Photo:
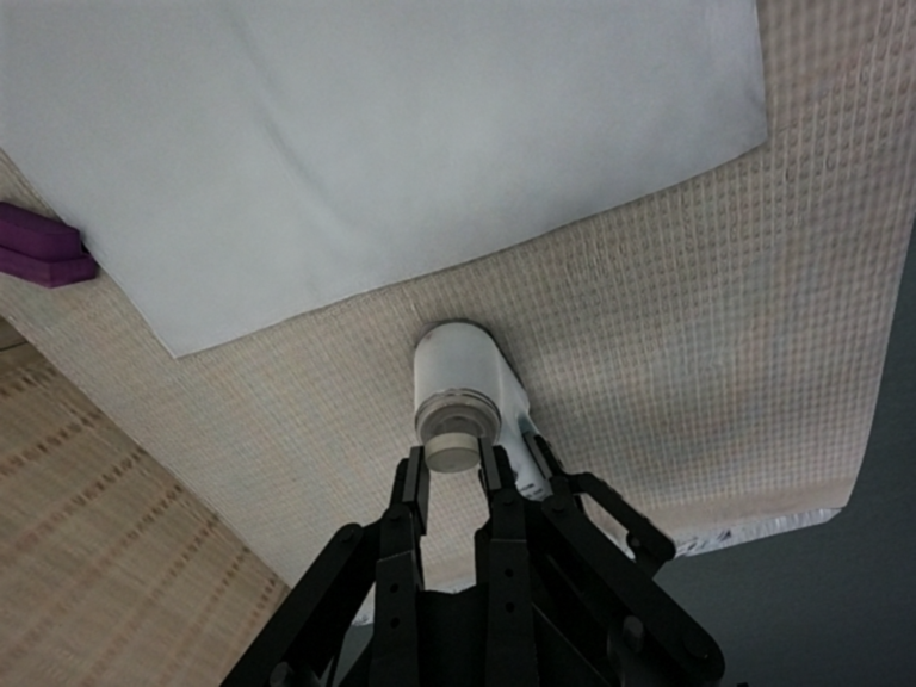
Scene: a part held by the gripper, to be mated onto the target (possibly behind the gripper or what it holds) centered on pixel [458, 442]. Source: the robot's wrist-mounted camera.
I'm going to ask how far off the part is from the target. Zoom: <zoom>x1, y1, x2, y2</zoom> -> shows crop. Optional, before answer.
<zoom>390, 350, 520, 480</zoom>
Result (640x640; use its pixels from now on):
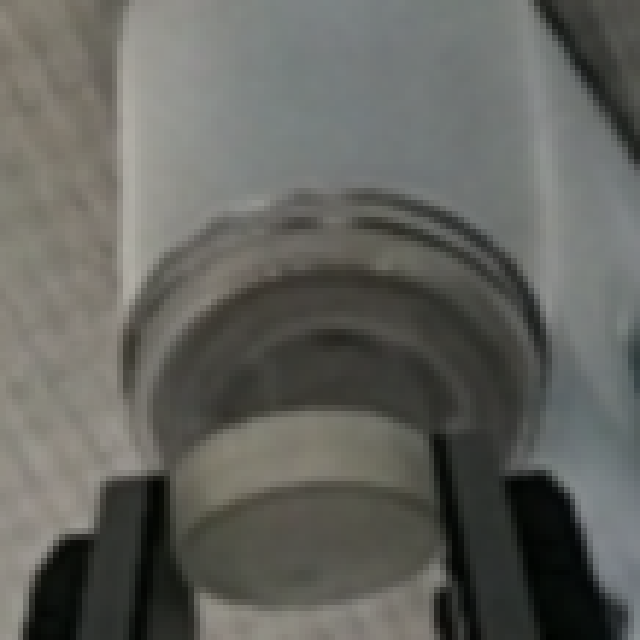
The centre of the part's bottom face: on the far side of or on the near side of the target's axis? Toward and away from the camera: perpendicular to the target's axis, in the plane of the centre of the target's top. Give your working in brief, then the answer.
Leading end at (305, 480), target at (335, 457)
Gap along the axis ≈ 12.6 mm
Pushed straight on, it lands at (307, 403)
Its miss has a component of 53.2 px to the near side
Scale that way ≈ 6.44 px/mm
Offset = 53.2 / 6.44 = 8.3 mm
Answer: Near side
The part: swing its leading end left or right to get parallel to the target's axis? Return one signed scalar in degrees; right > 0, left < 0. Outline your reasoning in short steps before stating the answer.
Leading end at (305, 480)
10 mm back along its center line: (313, 566)
If it were straight, that would be at (304, 548)
The difference has a component of 9.3 px right
At about 9.34 px/mm, that's 9.3 / 9.34 = 1.0 mm
Its back end leans asin(1.0 / 10) = 6° that way, so its leading end points left
Answer: 6
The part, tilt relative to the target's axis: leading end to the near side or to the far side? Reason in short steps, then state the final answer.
If it were straight, the part would be seen about 43° from end-on
It's seen about 63° from end-on
Its back end leans 63 - 43 = 20° to the far side, so its leading end points to the near side
Answer: Near side
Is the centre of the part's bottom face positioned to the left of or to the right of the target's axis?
Left
